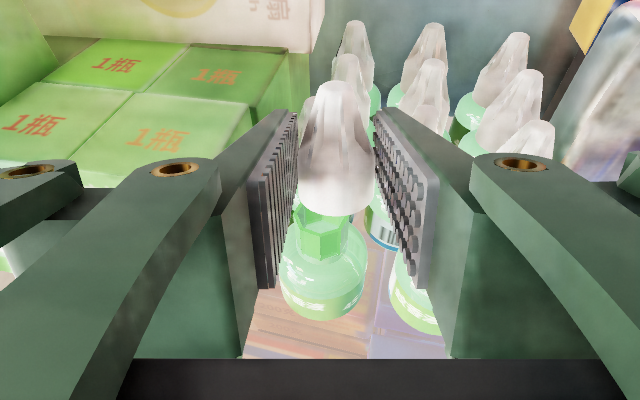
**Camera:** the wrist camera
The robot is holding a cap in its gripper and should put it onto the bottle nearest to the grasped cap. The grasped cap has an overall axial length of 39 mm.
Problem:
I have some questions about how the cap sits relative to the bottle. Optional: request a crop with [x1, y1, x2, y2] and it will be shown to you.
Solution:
[250, 90, 460, 300]
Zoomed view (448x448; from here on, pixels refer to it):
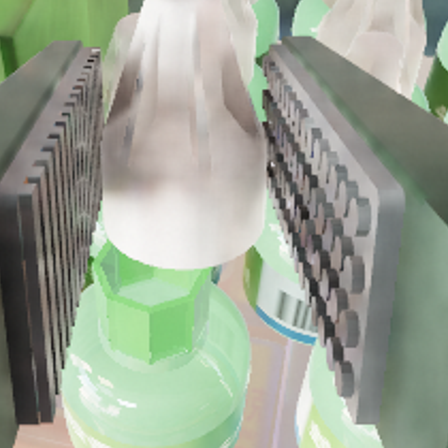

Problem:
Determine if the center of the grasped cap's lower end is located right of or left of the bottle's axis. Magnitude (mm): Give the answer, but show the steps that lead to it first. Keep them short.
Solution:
Leading end at (183, 217), bottle at (152, 264)
Gap along the axis ≈ 11.9 mm
Pushed straight on, it lands at (182, 262)
Its miss has a component of 30.0 px right
Scale that way ≈ 5.55 px/mm
Offset = 30.0 / 5.55 = 5.4 mm
Answer: Right, 5.4 mm

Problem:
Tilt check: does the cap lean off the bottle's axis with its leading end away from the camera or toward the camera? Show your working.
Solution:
Leading end at (183, 217)
30 mm back along its center line: (183, 52)
If it were straight, that would be at (188, 69)
The difference has a component of 18.4 px away from the camera
At about 4.16 px/mm, that's 18.4 / 4.16 = 4.4 mm
Its back end leans asin(4.4 / 30) = 8° that way, so its leading end points toward the camera
Answer: Toward

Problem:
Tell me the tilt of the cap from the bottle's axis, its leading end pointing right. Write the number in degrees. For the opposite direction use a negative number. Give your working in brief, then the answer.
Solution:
Leading end at (183, 217)
30 mm back along its center line: (183, 52)
If it were straight, that would be at (188, 69)
The difference has a component of 4.8 px left
At about 7.07 px/mm, that's 4.8 / 7.07 = 0.7 mm
Its back end leans asin(0.7 / 30) = 1° that way, so its leading end points right
Answer: 1
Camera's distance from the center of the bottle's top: 13.6 cm
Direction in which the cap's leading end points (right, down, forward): [0.03, 0.77, 0.63]
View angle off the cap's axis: 52°
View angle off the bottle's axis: 40°
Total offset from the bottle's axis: 5.5 mm
